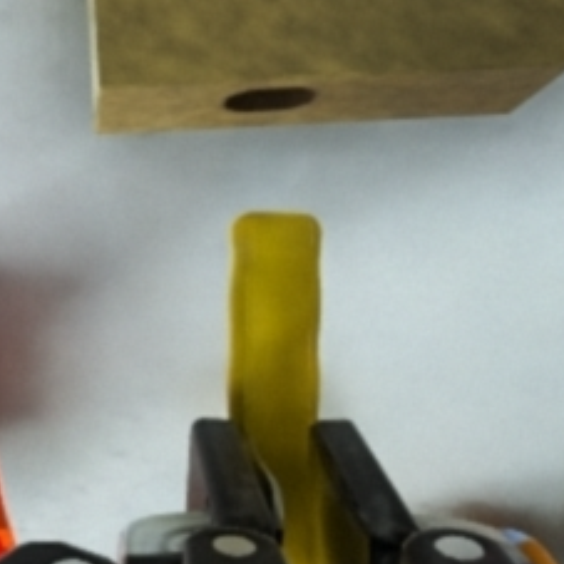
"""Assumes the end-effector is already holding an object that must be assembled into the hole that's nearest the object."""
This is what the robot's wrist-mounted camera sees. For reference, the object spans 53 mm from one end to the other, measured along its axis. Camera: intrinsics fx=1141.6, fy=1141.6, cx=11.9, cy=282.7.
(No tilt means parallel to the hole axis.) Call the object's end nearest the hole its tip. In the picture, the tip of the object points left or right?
right
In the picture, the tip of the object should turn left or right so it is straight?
left
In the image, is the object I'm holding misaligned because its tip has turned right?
Yes
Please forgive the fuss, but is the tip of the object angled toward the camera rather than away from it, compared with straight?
Yes
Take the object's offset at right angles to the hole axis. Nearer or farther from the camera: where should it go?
farther
